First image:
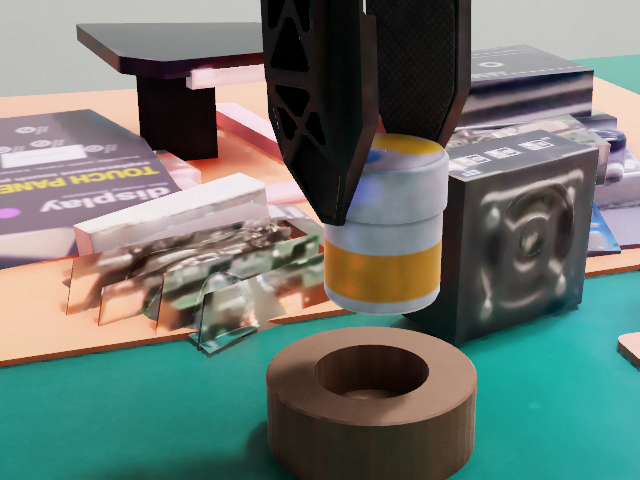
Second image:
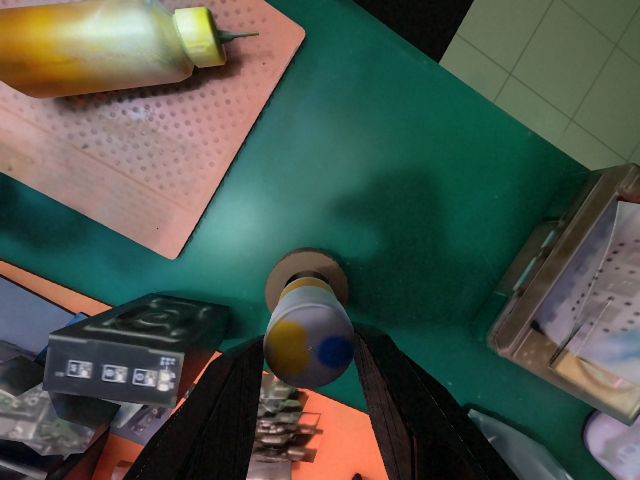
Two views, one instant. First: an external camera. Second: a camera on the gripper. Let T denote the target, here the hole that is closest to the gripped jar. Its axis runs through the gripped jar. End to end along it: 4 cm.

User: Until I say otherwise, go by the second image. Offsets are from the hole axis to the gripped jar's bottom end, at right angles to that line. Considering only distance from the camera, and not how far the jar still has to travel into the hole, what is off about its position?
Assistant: It is too close to the camera
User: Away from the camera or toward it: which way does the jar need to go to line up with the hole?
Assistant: away
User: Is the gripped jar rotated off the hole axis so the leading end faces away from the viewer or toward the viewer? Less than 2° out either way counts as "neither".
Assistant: neither
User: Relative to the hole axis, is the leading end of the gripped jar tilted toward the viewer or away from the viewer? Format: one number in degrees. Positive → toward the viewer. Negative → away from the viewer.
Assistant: -1
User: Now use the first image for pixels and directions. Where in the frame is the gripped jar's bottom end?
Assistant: (381, 291)
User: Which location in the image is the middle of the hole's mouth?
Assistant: (371, 370)
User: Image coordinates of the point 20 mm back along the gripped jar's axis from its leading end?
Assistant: (383, 221)
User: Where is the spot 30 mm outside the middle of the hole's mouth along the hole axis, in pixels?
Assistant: (371, 270)
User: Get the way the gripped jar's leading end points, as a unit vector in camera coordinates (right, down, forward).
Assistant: [0.00, 0.93, 0.37]
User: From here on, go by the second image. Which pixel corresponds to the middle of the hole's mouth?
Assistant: (307, 293)
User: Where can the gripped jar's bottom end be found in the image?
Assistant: (307, 303)
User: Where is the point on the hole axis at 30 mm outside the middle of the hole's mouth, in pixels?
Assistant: (307, 314)
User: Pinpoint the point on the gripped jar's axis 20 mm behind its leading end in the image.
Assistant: (307, 321)
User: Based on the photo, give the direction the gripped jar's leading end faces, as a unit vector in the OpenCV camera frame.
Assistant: [-0.07, -0.07, 0.99]
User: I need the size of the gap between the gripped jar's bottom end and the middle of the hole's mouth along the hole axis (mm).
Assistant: 25
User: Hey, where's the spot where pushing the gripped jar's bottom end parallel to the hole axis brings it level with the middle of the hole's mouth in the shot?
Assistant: (307, 287)
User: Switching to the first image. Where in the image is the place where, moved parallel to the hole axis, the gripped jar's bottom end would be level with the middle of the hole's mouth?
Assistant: (381, 374)
